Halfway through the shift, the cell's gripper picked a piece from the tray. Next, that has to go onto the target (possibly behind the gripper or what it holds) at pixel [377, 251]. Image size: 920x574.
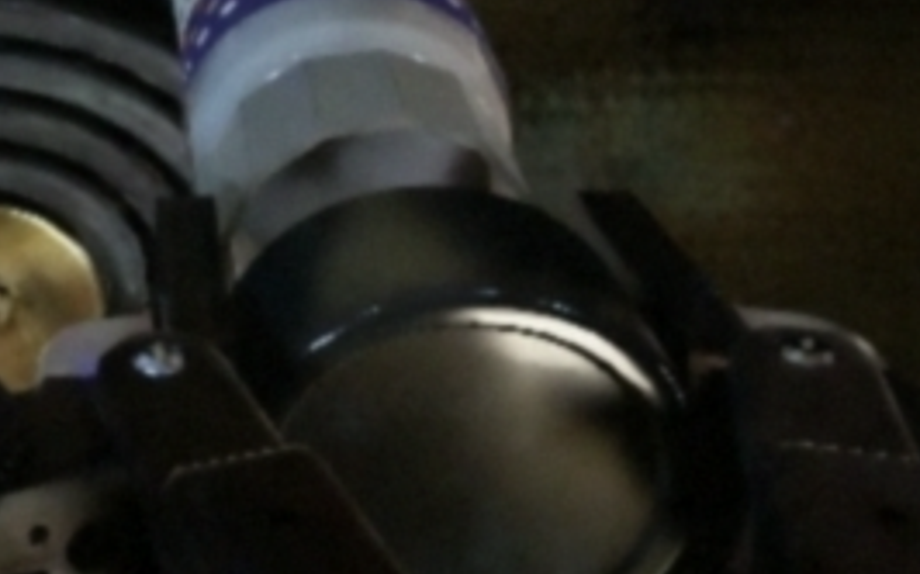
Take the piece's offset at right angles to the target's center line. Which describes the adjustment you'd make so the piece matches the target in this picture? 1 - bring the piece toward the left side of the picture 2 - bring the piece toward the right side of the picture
1

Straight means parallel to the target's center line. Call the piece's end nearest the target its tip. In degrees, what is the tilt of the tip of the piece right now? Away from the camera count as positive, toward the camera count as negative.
+5.7°

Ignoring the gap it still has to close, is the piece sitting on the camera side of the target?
Yes
